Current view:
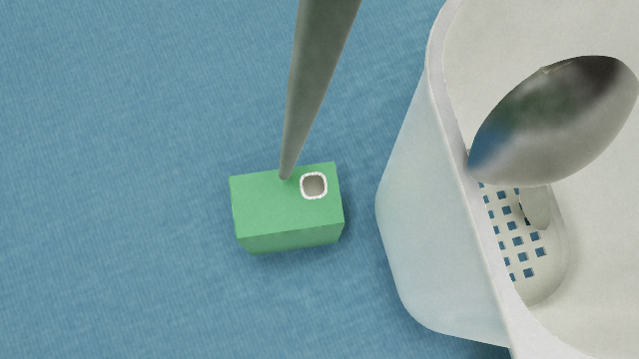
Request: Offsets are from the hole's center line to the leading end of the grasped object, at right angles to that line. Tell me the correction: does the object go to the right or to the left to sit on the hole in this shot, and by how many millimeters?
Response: To the right, 8.3 millimeters
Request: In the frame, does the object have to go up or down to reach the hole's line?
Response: It has to go down in the frame.
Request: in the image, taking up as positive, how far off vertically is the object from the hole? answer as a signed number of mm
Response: +2.0 mm
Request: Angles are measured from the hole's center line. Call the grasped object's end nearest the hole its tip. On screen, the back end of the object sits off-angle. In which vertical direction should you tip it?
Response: Up
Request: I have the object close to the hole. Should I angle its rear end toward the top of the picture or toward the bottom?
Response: Top
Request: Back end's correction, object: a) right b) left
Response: b
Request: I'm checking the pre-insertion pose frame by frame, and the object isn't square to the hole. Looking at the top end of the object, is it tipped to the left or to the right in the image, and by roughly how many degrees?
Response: To the right, about 5°
